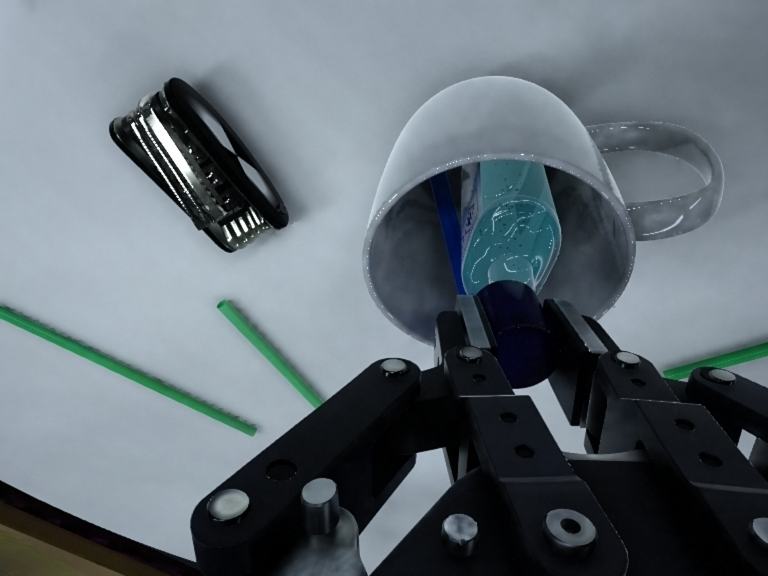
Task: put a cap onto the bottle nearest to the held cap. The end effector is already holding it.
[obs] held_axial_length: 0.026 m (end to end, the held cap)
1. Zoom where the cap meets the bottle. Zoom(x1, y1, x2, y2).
zoom(410, 220, 640, 450)
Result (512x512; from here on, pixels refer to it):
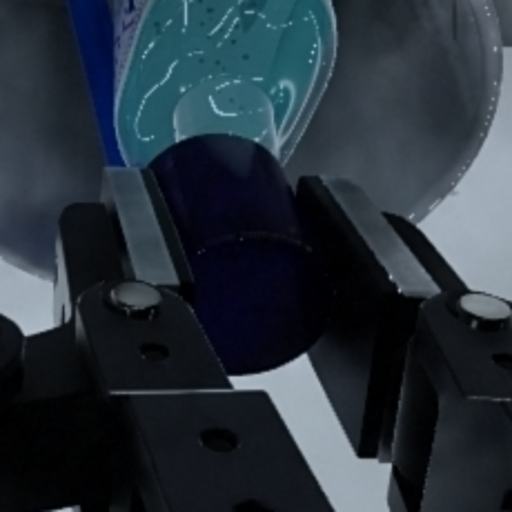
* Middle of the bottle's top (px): [225, 118]
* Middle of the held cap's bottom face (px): [209, 197]
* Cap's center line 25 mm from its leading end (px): [242, 304]
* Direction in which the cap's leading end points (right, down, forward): [0.03, -0.51, 0.86]
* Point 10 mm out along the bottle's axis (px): [229, 160]
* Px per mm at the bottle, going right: 6.5
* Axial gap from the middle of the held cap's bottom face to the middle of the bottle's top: 17.3 mm
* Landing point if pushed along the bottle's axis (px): [203, 121]

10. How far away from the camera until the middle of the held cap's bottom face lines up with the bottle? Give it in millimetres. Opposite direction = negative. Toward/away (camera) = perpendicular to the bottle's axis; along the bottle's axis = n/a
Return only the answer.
-0.3

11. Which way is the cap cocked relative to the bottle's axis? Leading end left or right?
Left

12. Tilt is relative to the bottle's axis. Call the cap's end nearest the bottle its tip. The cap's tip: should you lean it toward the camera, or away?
toward
